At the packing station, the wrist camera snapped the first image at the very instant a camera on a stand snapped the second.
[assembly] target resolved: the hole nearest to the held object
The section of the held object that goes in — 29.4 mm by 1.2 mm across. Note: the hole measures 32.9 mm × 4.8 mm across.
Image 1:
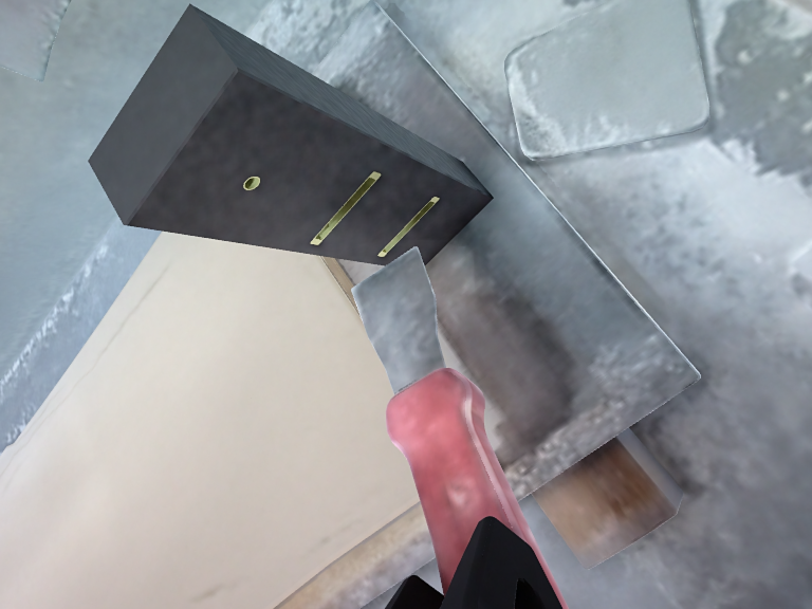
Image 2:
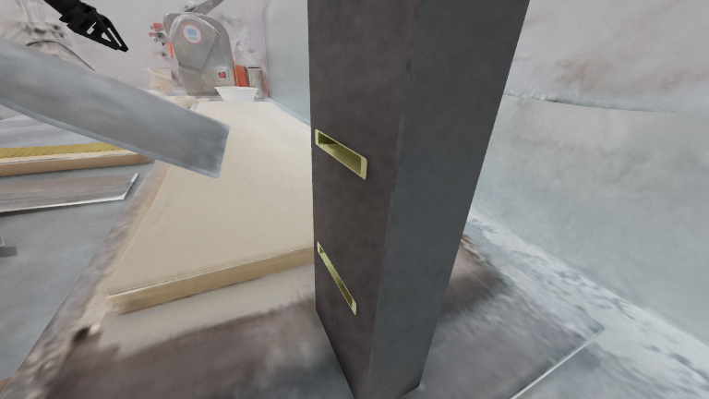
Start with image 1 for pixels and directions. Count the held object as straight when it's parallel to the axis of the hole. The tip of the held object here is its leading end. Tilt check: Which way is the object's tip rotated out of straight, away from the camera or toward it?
The tip is rotated 25° away from the camera.
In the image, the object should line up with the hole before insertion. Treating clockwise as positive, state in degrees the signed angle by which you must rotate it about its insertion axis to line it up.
-12°
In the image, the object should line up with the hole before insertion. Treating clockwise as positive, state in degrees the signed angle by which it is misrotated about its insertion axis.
+12°
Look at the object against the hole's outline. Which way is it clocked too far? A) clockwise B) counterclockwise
A
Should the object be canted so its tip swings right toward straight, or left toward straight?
Left
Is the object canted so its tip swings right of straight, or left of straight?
Right
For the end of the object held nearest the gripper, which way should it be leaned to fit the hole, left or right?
right
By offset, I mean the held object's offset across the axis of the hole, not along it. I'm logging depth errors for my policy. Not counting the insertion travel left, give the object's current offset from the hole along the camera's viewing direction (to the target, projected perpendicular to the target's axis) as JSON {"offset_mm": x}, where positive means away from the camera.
{"offset_mm": -2.3}
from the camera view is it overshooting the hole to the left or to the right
to the left
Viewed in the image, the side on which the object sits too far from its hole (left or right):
Left
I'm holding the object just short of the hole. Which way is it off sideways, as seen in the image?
Left.
